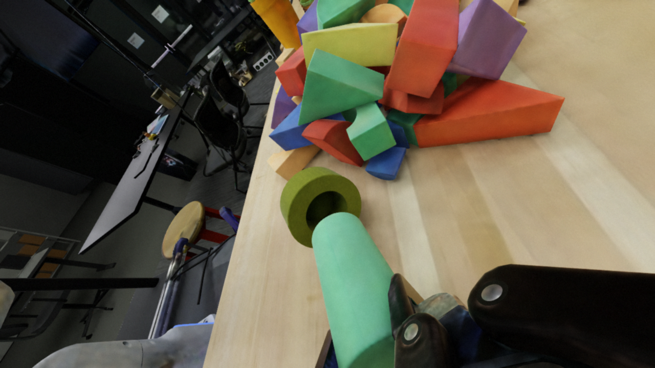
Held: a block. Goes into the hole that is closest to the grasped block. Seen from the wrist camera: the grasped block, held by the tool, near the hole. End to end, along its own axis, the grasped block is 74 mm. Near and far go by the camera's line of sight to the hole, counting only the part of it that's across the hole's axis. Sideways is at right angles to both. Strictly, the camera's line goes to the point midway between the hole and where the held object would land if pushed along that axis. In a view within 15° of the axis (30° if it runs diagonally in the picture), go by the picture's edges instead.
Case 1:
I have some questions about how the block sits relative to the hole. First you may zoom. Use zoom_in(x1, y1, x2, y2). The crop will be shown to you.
zoom_in(240, 68, 540, 368)
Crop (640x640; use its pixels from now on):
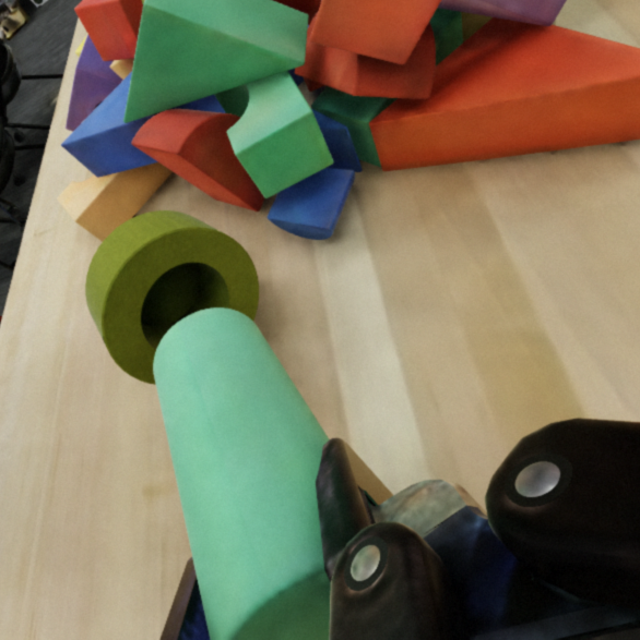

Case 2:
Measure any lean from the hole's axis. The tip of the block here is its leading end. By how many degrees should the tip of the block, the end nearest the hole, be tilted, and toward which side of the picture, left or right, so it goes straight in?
12.2° to the left

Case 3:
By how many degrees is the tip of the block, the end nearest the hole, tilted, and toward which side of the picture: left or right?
12.2° to the right

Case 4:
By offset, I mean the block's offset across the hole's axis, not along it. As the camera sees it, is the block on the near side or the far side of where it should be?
the near side

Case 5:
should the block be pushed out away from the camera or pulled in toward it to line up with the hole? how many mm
pushed out away from the camera, 6.6 mm

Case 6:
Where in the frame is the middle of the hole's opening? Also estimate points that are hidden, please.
(186, 310)

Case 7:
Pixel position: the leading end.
(208, 357)

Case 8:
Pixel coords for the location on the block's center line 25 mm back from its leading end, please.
(232, 415)

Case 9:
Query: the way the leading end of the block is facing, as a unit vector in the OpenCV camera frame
[-0.21, -0.39, 0.90]

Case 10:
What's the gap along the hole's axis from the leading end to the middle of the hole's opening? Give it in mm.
36.7 mm

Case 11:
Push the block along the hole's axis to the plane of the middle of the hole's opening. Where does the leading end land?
(167, 310)

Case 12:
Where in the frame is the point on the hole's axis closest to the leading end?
(231, 356)
